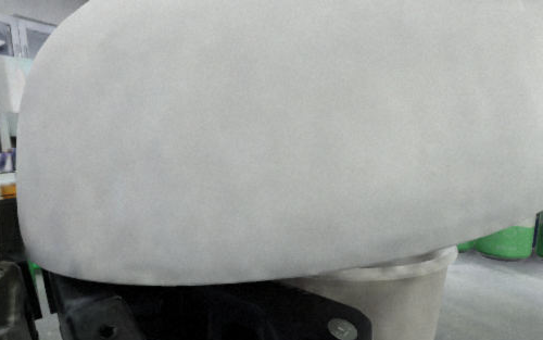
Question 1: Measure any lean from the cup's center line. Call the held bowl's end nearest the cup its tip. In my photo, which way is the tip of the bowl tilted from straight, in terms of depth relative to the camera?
Away from the camera
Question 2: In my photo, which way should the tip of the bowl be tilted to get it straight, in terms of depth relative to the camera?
Toward the camera
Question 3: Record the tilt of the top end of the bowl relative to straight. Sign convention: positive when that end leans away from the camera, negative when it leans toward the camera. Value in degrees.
-5.2°
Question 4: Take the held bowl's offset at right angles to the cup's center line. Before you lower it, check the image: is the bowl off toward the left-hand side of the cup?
Yes
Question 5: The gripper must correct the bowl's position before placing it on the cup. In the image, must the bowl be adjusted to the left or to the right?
To the right
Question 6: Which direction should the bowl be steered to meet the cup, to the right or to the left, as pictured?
It should be steered to the right.
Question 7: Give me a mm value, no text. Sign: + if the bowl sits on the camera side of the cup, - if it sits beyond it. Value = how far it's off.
17.7
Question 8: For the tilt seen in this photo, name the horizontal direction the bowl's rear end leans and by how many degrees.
Left, 6.4°
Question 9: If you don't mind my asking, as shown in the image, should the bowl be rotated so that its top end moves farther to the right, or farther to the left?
Its top end should move 6.4° farther to the right.
